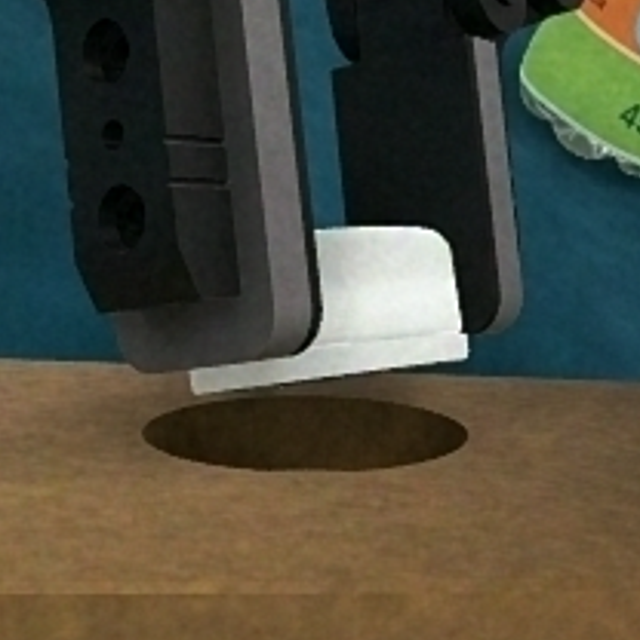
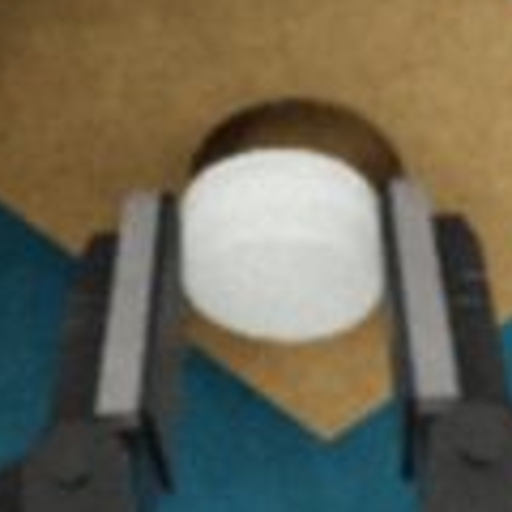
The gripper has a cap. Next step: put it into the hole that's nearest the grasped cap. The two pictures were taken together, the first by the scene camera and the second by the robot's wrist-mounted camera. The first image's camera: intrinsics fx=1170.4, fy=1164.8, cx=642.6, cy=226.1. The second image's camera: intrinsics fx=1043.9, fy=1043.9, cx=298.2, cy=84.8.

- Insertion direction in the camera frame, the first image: [-0.08, 1.00, 0.06]
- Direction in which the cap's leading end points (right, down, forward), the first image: [0.14, 0.99, -0.09]
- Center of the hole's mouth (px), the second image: [295, 193]
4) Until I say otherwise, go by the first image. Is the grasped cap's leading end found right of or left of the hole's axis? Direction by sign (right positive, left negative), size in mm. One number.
2.4
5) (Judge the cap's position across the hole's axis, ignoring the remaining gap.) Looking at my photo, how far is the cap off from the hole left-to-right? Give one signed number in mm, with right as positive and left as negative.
+2.4 mm
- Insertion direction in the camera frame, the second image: [-0.04, -0.50, 0.87]
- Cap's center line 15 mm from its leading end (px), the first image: [320, 253]
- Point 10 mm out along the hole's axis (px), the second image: [297, 231]
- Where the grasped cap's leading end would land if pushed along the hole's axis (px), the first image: [332, 426]
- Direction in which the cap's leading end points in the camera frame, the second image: [-0.02, -0.71, 0.71]
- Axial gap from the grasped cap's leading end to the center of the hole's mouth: 5.4 mm
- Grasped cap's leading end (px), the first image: [335, 381]
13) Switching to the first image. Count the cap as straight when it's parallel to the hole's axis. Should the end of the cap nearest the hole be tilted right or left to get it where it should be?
left
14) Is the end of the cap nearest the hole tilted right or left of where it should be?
right
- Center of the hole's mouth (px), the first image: [311, 429]
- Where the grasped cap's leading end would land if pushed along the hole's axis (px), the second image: [279, 190]
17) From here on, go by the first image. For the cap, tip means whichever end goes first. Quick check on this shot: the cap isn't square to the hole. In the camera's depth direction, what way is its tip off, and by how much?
Toward the camera, 11°
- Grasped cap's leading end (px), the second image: [279, 210]
